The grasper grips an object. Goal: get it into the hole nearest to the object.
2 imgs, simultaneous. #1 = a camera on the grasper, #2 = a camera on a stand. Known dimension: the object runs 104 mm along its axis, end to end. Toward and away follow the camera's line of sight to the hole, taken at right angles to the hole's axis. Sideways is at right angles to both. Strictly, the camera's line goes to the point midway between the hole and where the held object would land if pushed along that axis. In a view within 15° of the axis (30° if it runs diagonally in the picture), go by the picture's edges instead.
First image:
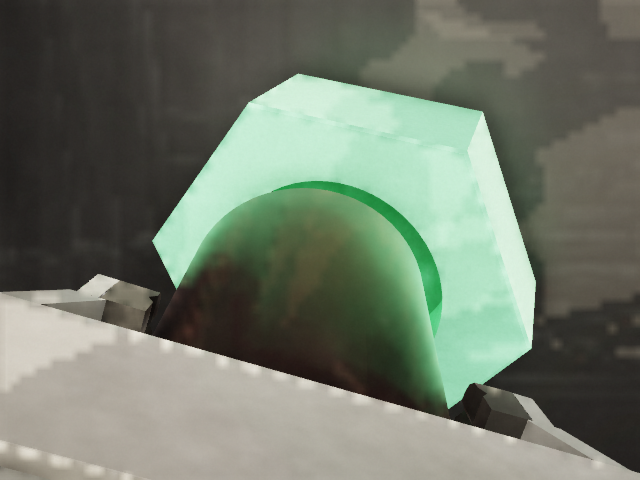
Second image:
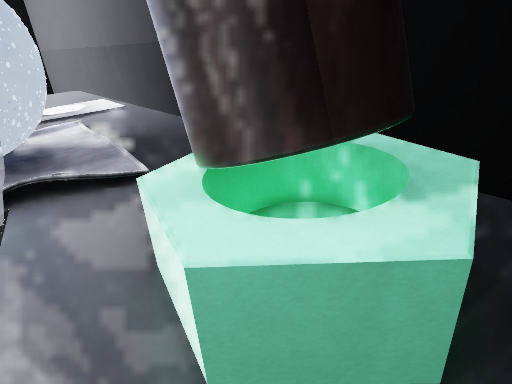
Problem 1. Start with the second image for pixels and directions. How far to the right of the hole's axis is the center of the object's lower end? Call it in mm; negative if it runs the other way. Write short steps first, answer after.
Leading end at (300, 138), hole at (302, 169)
Gap along the axis ≈ 15.3 mm
Pushed straight in, it lands at (301, 173)
Its miss has a component of 0.9 px to the left
Scale that way ≈ 2.39 px/mm
Offset = 0.9 / 2.39 = 0.4 mm
So: -0.4
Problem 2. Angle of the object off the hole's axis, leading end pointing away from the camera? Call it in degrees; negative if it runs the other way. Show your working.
If it were straight, the object would be seen about 73° from end-on
It's seen about 84° from end-on
Its rear end leans 84 - 73 = 11° further from the camera, so its leading end points nearer to the camera
So: -11
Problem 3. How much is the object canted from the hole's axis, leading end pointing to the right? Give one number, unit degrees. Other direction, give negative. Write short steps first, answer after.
Leading end at (300, 138)
30 mm back along its center line: (283, 59)
If it were straight, that would be at (300, 56)
The difference has a component of 16.9 px to the left
At about 2.76 px/mm, that's 16.9 / 2.76 = 6.1 mm
Its rear end leans asin(6.1 / 30) = 12° that way, so its leading end points to the right
So: 12
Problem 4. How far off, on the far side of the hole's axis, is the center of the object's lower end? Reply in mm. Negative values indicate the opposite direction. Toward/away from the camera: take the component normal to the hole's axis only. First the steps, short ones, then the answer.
The second image: leading end at (300, 138), hole at (302, 169)
The first image: leading end at (304, 302), hole at (328, 291)
Let g be the gap along the axis, d the offset away from the second image's camera, and s the offset to the right in the second image
s ≈ -0.4 mm
In the second image it looks 12.2 mm out along the axis: 0.93 g + 0.37 d = 12.2
In the first image it looks -5.0 mm across the axis (right is positive): 0.96 d - 0.26 s = -5.0
Solving: g = 15.2 mm, d = -5.3 mm
So: -5.3
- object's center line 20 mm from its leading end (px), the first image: (300, 333)
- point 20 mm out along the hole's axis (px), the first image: (310, 320)
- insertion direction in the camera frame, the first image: [0.31, -0.42, 0.85]
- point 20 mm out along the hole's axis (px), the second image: (301, 123)
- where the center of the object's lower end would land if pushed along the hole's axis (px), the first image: (318, 281)
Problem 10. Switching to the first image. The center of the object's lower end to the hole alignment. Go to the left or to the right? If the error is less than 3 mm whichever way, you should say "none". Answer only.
right
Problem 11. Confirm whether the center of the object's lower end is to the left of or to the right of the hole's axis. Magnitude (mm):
5.0 mm left
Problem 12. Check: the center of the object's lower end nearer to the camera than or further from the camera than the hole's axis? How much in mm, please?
1.7 mm nearer
